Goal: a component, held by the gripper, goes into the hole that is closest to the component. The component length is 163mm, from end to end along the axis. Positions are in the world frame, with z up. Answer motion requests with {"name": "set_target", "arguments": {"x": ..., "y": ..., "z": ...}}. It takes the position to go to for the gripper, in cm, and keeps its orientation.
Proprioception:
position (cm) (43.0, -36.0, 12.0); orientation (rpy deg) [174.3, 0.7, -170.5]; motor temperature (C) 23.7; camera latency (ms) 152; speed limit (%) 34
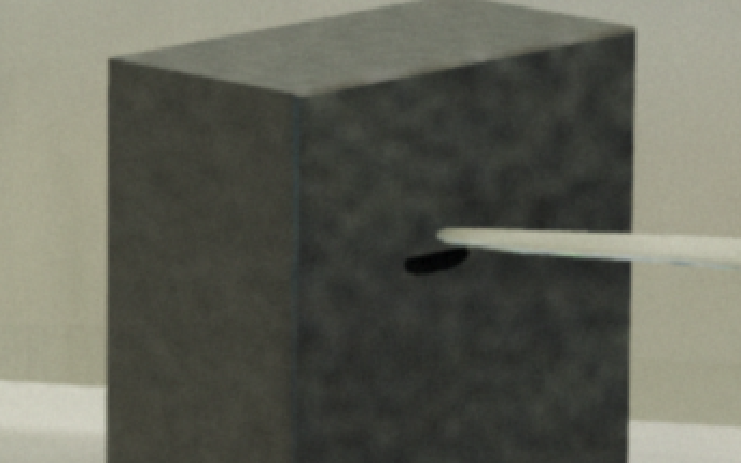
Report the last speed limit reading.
34%

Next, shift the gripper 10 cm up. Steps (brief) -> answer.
Now at (43.0, -36.0, 12.0)
Move by (0.0, 0.0, 10.0)
x: 43.0 + 0.0 = 43.0
y: -36.0 + 0.0 = -36.0
z: 12.0 + 10.0 = 22.0
Answer: {"name": "set_target", "arguments": {"x": 43.0, "y": -36.0, "z": 22.0}}
